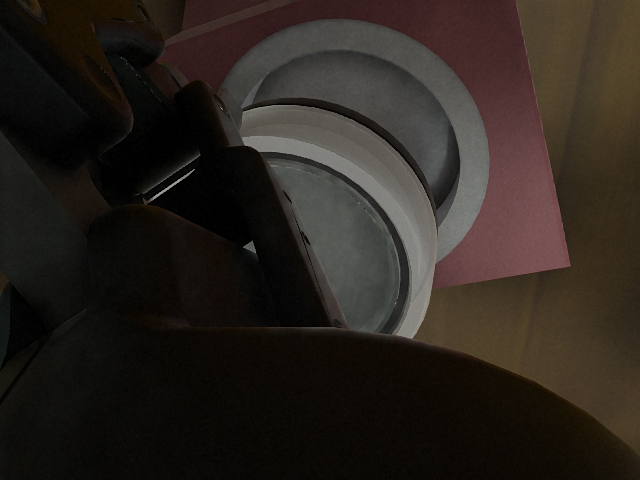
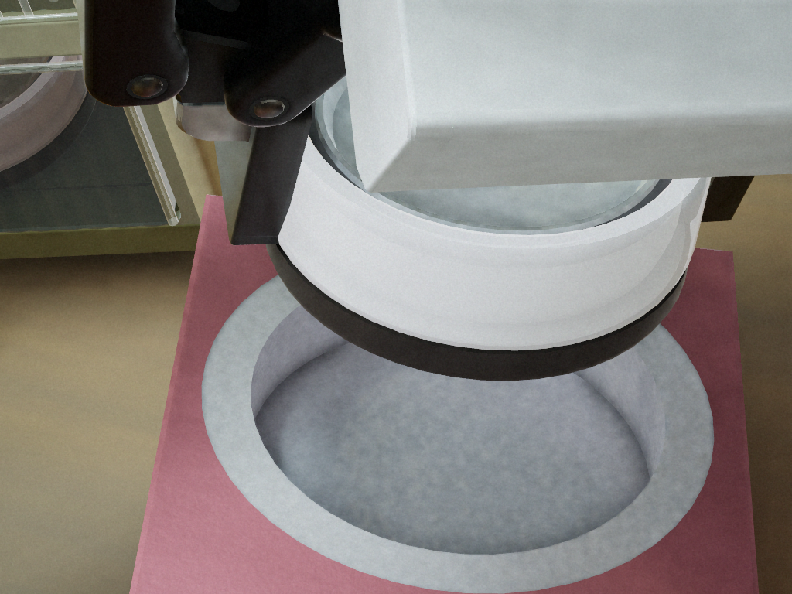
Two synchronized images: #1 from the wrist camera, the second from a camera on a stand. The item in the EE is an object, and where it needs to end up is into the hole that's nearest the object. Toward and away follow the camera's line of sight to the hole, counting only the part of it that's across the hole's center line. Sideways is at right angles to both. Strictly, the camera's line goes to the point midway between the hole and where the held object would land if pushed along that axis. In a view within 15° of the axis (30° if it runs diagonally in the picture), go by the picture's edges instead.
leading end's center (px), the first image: (307, 221)
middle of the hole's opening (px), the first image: (341, 166)
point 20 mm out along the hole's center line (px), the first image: (328, 194)
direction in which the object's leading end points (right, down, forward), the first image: [0.23, -0.48, 0.84]
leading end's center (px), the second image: (474, 240)
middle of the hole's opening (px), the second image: (458, 401)
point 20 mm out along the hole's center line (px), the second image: (471, 315)
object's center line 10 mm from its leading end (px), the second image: (481, 193)
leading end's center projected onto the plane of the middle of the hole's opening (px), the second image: (452, 386)
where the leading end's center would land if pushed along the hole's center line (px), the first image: (332, 172)

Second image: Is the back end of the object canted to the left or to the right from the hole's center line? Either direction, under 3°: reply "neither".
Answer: neither

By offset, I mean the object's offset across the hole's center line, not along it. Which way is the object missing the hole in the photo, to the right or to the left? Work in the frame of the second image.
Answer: It's missing it to the left.

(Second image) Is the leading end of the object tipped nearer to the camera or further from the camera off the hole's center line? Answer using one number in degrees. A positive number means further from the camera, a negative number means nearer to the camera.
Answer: 0

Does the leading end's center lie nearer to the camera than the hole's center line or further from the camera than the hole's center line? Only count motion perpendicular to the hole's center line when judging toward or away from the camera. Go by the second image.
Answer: further

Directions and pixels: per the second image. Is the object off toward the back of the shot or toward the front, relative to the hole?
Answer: Toward the back

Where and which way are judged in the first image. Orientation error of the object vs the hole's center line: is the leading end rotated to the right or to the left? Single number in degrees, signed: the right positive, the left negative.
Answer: 0
